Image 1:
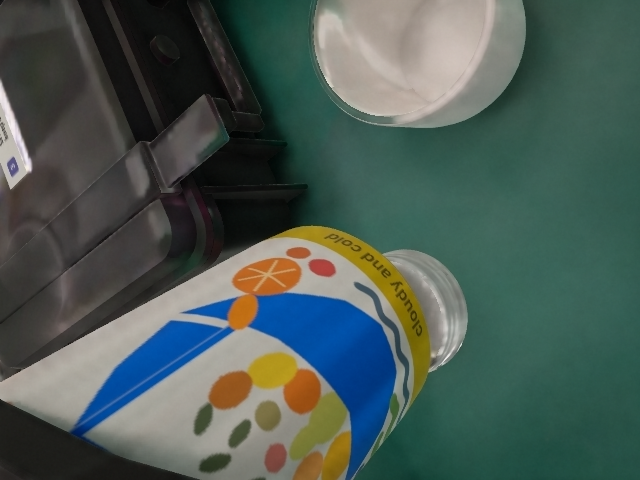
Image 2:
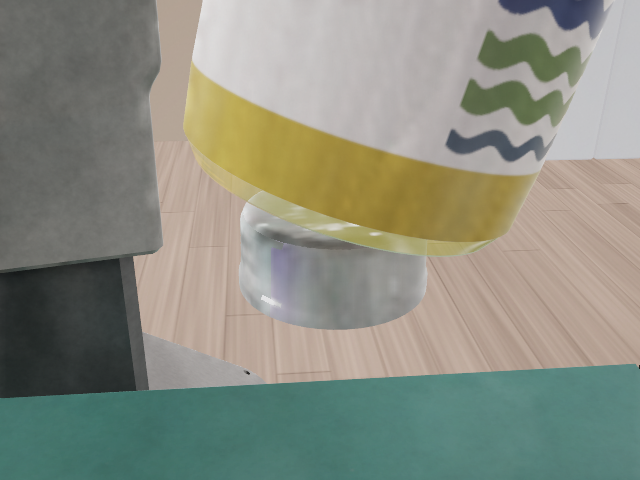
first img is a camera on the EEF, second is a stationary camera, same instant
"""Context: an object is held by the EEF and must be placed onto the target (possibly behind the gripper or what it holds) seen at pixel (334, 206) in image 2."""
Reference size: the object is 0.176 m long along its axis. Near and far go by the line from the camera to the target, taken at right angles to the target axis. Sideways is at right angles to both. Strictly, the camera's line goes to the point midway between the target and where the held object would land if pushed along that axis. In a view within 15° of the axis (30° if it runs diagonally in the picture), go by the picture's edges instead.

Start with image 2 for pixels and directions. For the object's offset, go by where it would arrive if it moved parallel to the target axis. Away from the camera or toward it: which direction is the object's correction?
Away from the camera.

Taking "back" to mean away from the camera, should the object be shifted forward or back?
back

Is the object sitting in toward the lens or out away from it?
in

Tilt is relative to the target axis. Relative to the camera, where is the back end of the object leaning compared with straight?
Away from the camera

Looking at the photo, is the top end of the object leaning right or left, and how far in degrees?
Right, 15°

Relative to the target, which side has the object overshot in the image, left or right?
Right

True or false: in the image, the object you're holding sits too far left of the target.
False

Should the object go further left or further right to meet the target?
left
